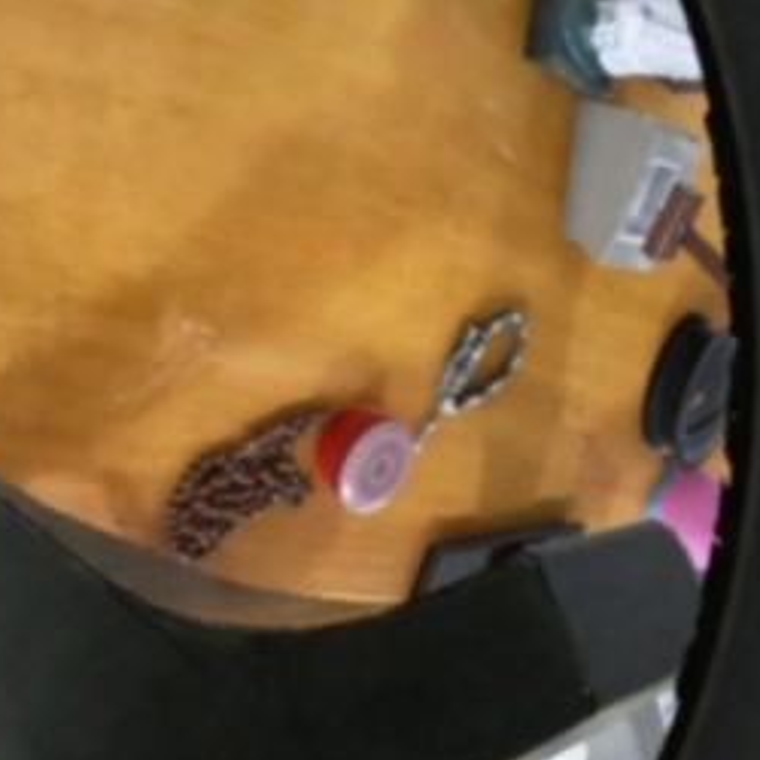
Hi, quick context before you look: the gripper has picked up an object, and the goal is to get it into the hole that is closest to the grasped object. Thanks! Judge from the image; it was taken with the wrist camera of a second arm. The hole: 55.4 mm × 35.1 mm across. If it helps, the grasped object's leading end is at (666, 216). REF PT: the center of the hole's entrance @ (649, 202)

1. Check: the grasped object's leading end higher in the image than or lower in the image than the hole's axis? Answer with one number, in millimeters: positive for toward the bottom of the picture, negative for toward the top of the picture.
-0.3
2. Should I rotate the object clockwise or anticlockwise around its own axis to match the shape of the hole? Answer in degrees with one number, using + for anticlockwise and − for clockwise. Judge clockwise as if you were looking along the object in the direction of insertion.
-1
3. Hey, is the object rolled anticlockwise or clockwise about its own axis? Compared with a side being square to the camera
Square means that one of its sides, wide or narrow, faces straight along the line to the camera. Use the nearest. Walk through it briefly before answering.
Across its leading end, its midline runs from (649, 249) to (683, 182)
Square to the camera, that would run from (645, 248) to (687, 184)
So it's rolled about 16° anticlockwise
So: anticlockwise
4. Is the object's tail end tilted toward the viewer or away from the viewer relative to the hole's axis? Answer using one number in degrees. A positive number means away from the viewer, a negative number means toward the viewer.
4
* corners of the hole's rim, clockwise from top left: (653, 163), (676, 169), (645, 238), (621, 234)
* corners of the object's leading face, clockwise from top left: (673, 180), (693, 184), (659, 250), (638, 249)
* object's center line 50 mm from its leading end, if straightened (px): (714, 261)
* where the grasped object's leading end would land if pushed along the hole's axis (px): (642, 195)
